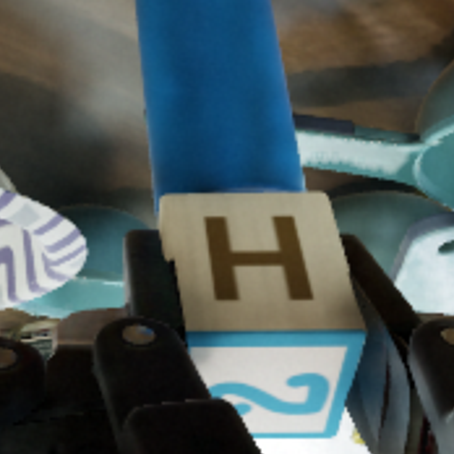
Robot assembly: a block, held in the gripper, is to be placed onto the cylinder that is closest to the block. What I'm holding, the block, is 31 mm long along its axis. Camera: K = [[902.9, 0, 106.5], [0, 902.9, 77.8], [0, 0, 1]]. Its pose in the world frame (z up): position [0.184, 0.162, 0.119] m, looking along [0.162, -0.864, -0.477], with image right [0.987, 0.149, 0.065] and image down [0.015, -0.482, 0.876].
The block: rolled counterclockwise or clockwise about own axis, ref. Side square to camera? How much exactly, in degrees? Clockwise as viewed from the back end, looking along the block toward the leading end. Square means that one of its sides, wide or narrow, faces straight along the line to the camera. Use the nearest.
Clockwise, 11 deg
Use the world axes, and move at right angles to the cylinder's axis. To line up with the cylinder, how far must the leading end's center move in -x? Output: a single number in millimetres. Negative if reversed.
-0.1
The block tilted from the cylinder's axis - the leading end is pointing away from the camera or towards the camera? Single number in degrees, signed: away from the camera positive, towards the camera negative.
23
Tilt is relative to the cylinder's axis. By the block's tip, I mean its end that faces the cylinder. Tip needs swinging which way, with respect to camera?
Toward the camera.
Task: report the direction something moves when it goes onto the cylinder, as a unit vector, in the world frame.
[0.00, 0.00, -1.00]
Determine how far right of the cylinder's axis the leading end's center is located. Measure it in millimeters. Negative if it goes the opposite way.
0.0
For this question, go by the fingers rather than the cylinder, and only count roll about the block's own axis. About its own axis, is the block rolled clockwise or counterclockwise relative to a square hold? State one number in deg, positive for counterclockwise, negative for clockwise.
2
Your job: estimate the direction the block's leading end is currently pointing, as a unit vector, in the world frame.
[0.10, -0.38, -0.92]
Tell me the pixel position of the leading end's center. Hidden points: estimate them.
(235, 245)
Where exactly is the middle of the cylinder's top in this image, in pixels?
(231, 214)
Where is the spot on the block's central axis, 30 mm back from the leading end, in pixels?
(259, 386)
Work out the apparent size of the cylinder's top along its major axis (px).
153 px
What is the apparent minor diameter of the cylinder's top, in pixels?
51 px
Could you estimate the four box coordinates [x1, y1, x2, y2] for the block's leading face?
[153, 188, 327, 296]
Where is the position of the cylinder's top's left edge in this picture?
(156, 223)
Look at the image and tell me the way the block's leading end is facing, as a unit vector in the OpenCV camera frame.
[-0.02, -0.62, 0.79]
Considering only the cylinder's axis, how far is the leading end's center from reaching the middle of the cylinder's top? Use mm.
6.2 mm
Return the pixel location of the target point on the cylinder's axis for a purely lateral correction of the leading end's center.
(235, 245)
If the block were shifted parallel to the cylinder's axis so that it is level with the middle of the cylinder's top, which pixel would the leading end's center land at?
(231, 213)
